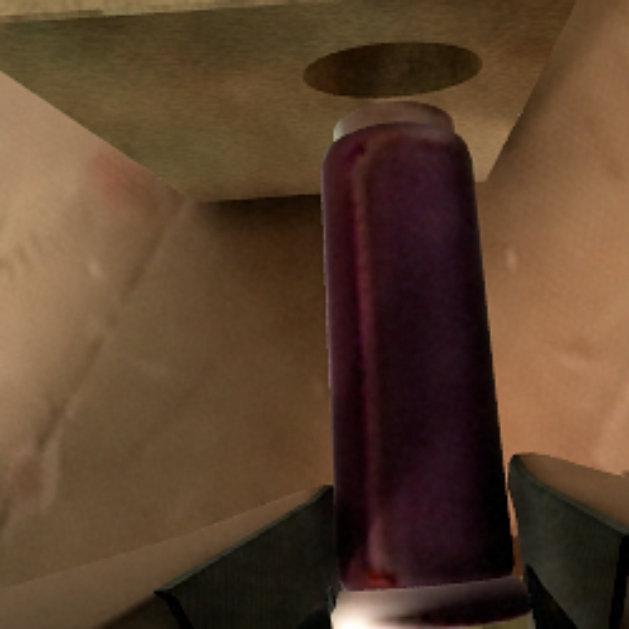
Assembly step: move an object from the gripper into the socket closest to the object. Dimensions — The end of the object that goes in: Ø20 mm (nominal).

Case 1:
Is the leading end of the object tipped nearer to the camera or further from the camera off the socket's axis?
Further

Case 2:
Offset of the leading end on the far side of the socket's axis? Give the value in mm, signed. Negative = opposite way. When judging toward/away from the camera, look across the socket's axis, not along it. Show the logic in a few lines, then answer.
Leading end at [394, 127], socket at [393, 72]
Gap along the axis ≈ 7.7 mm
Pushed straight in, it lands at [389, 72]
Its miss has a component of 0.8 px nearer to the camera
Scale that way ≈ 2.28 px/mm
Offset = 0.8 / 2.28 = 0.4 mm
=> -0.4
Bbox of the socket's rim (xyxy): [302, 41, 482, 98]
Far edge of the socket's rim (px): [394, 97]
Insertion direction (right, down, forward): [-0.08, -0.99, 0.10]
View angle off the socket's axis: 72°
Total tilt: 12°
